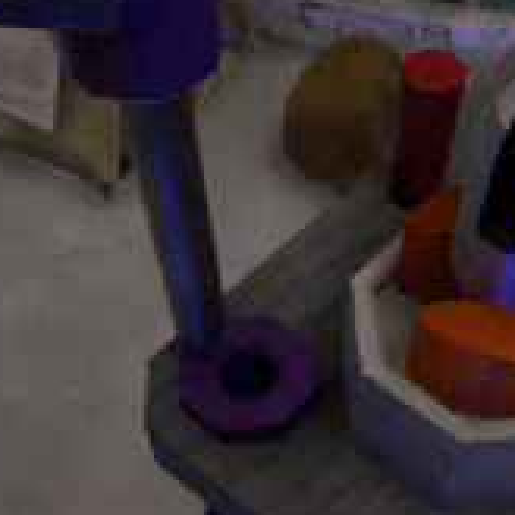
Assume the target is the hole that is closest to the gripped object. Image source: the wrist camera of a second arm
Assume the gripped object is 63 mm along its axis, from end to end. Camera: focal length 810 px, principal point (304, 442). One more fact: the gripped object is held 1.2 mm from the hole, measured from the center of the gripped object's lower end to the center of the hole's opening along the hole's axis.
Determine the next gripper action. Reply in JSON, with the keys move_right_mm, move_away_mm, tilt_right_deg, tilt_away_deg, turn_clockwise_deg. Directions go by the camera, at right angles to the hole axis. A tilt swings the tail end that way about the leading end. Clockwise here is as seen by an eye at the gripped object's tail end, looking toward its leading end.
{"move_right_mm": 5.2, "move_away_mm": -5.0, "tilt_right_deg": 1, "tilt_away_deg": -1, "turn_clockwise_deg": 0}
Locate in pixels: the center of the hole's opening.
(247, 369)
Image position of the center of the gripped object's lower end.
(203, 339)
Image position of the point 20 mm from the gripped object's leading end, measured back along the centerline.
(181, 230)
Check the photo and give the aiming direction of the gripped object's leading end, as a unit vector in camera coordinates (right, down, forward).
[0.02, 0.50, 0.86]
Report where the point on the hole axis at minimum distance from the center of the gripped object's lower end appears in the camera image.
(246, 364)
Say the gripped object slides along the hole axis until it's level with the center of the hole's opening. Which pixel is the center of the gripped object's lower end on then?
(204, 344)
